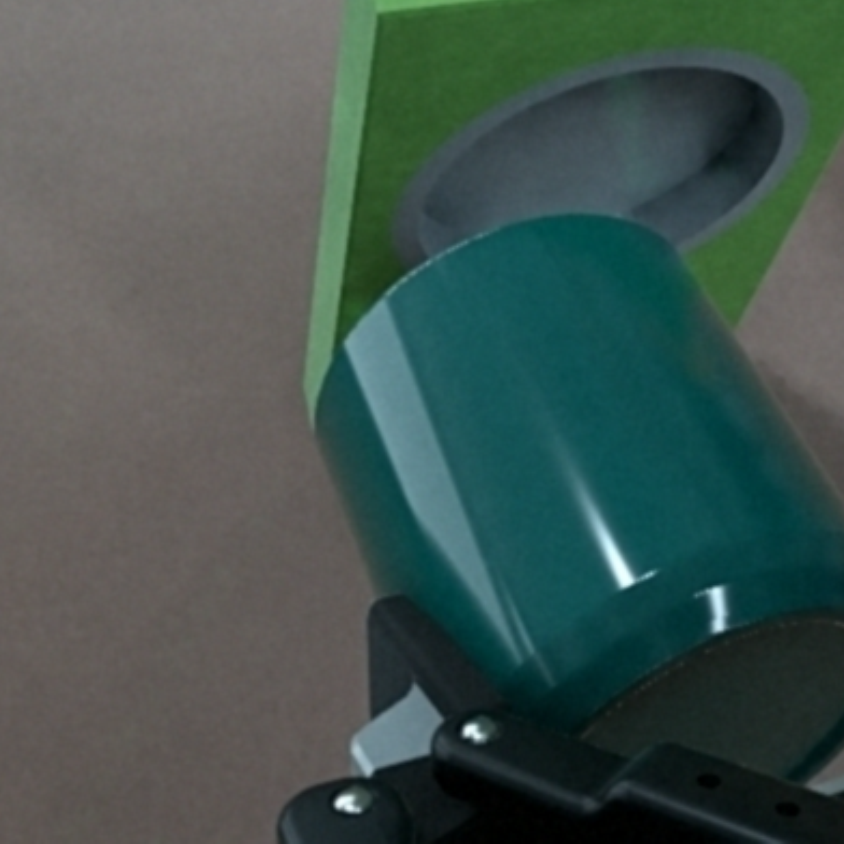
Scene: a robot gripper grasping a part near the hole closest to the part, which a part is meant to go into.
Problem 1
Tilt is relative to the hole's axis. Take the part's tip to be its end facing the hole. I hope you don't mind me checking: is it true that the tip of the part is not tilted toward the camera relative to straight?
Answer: Yes
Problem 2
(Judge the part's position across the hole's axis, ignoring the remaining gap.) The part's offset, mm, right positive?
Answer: -27.8 mm
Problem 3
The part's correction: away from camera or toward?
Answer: Away from the camera.
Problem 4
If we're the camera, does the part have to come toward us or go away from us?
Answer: away from us
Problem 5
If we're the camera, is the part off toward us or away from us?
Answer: toward us
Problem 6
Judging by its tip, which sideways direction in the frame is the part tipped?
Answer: Left
